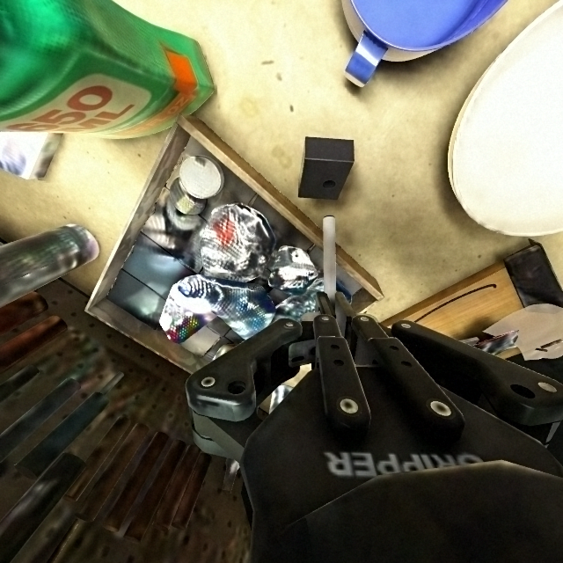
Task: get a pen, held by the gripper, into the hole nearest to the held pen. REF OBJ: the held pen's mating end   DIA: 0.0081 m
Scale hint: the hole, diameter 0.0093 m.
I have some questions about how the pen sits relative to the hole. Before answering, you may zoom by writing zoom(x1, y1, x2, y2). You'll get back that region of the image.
zoom(270, 170, 380, 280)
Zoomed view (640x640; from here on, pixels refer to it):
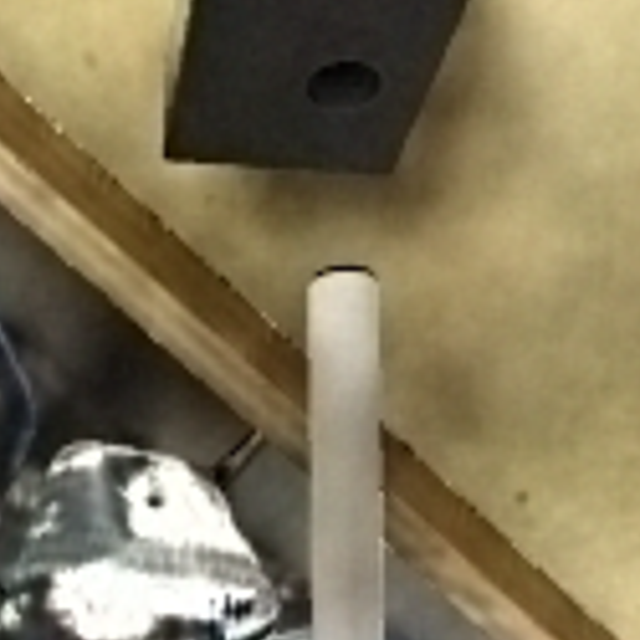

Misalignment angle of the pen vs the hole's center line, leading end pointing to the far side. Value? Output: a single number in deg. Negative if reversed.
-7

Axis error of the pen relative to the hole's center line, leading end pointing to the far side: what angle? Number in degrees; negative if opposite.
-7

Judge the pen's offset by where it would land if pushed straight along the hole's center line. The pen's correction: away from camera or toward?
Away from the camera.

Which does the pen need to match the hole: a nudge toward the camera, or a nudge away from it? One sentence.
It needs a nudge away from the camera.

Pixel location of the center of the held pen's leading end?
(343, 276)

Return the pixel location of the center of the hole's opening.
(343, 86)

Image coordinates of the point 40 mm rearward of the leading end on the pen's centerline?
(347, 604)

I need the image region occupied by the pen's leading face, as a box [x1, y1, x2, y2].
[309, 262, 377, 289]

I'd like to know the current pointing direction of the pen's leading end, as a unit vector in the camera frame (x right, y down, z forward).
[0.02, -0.99, 0.14]

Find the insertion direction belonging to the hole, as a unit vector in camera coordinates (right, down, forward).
[0.05, -0.96, 0.26]

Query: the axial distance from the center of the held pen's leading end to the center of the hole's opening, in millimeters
28.0 mm

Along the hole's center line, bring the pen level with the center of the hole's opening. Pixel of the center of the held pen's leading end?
(343, 75)

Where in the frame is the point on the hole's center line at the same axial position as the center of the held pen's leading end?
(344, 284)
